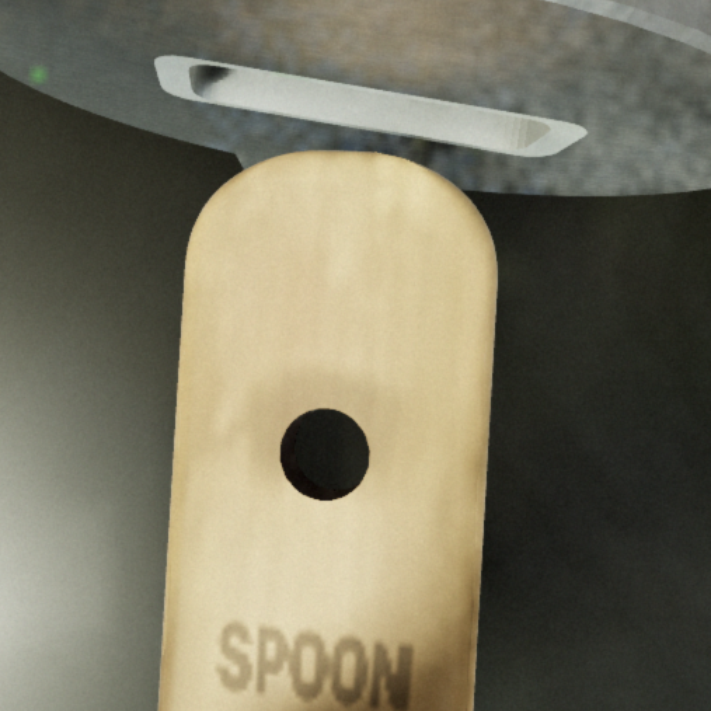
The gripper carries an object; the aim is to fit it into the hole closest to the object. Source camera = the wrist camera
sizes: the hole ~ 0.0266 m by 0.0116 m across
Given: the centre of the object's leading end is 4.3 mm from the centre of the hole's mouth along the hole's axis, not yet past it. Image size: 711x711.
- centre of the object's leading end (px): [347, 155]
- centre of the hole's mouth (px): [364, 110]
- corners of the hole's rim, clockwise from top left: [186, 60], [560, 124], [518, 152], [192, 97]
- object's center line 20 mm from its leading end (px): [330, 436]
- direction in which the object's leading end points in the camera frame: [0.06, -1.00, 0.05]
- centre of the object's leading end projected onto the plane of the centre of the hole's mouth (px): [356, 96]
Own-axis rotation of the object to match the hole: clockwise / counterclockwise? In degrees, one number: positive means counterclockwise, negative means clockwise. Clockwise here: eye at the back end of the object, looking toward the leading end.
-12
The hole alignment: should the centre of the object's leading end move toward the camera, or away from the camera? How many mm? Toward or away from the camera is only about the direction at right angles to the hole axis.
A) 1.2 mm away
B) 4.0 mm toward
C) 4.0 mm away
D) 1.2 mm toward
C
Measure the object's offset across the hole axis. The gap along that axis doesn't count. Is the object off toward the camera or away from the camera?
toward the camera
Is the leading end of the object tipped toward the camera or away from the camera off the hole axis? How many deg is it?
1 degree toward
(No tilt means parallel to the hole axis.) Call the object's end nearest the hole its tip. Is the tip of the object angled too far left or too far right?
Too far left
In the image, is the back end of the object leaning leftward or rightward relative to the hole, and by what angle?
Rightward, 6°
